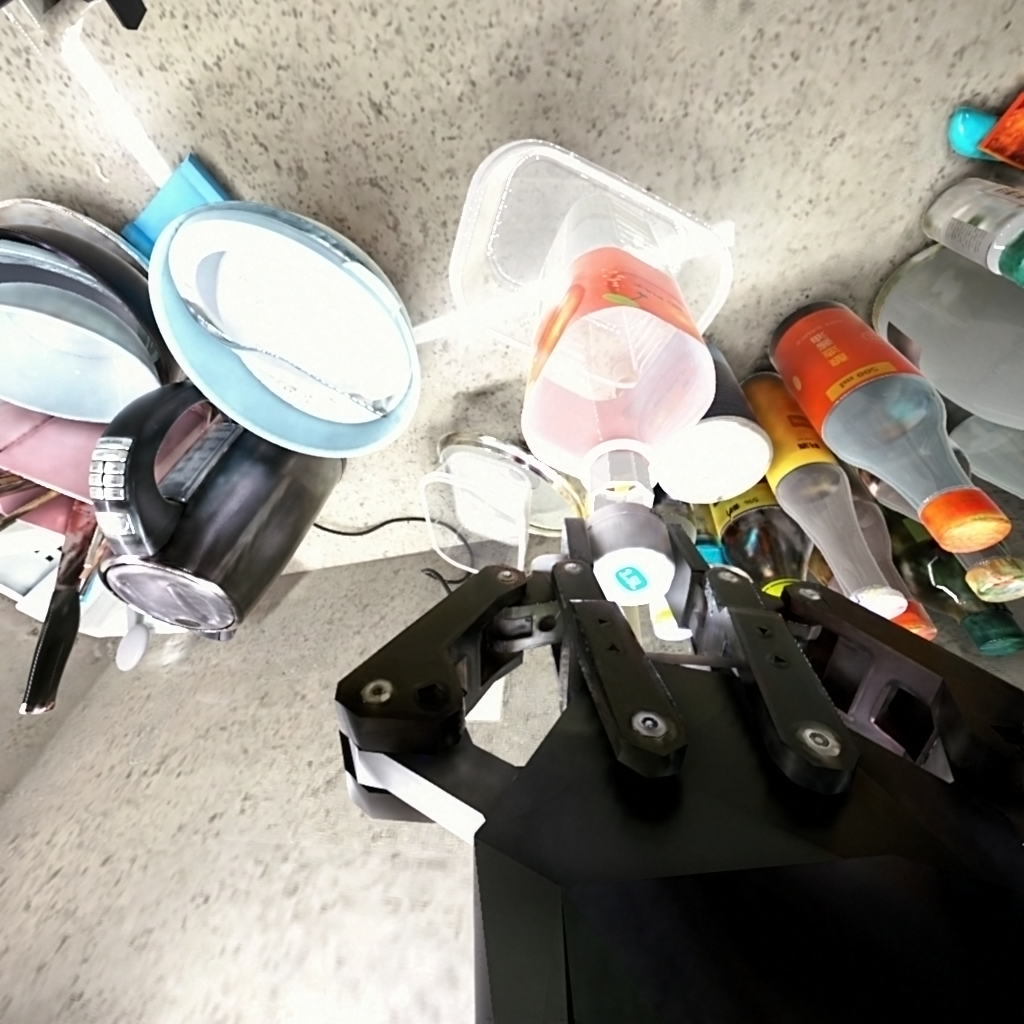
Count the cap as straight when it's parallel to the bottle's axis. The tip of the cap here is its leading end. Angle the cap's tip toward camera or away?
toward

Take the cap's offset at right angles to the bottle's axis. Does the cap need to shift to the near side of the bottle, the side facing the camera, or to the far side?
near

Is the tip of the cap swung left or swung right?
It's swung left.

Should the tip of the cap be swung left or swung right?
It should be swung right.

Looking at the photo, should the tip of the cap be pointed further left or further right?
It should be pointed further right.
